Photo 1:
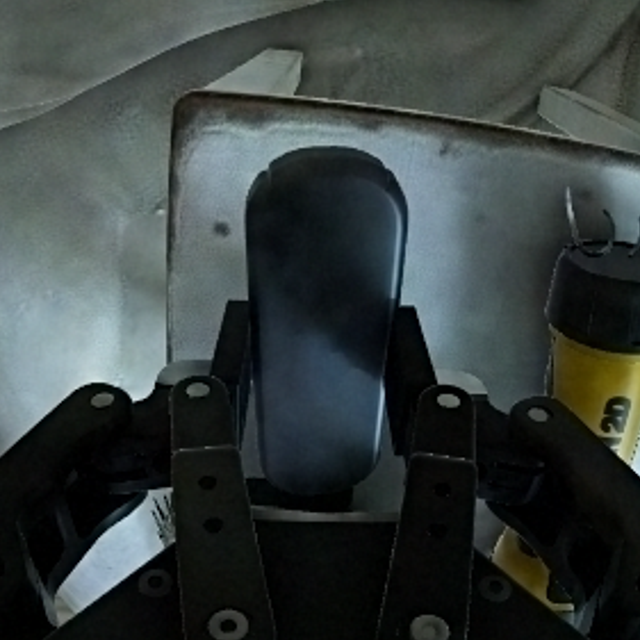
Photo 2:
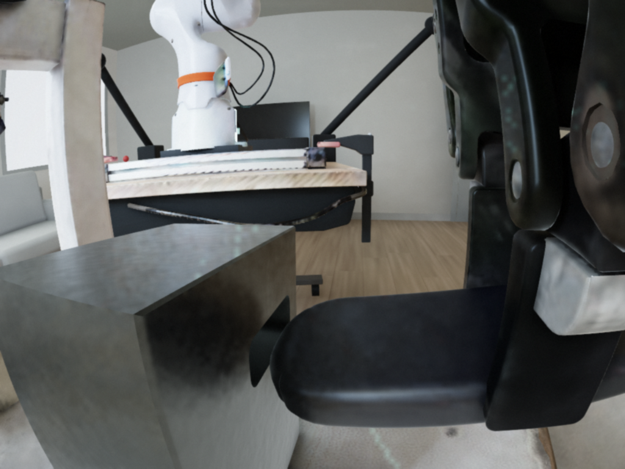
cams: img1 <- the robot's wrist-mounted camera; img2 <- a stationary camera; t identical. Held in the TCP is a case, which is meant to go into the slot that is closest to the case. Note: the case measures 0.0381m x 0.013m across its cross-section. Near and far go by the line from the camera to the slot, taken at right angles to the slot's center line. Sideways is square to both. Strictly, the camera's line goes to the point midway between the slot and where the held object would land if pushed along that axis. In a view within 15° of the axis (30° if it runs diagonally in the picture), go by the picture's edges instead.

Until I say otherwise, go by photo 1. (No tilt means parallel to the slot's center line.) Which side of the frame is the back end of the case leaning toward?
Right

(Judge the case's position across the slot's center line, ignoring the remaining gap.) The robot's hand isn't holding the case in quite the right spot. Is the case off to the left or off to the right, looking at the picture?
It's off to the right.

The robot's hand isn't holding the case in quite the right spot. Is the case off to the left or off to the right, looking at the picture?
It's off to the right.

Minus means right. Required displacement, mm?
8.2 mm

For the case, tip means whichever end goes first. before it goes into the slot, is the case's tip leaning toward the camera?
no

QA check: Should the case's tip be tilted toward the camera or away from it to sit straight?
The tip should be tilted 9° toward the camera.

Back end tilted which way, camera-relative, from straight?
Toward the camera.

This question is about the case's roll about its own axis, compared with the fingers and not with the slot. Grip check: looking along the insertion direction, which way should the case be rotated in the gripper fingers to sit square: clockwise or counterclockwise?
Clockwise

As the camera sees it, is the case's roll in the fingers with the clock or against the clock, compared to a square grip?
against the clock

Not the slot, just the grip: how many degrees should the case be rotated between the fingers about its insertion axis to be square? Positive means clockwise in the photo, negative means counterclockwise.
7°

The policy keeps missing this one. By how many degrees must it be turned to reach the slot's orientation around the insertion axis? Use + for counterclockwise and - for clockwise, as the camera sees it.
-14°

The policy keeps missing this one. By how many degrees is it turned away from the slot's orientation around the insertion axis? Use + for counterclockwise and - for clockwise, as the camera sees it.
14°

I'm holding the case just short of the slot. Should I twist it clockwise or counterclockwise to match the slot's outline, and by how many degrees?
Clockwise, 14 degrees.

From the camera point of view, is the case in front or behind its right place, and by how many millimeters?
In front, 0.8 mm
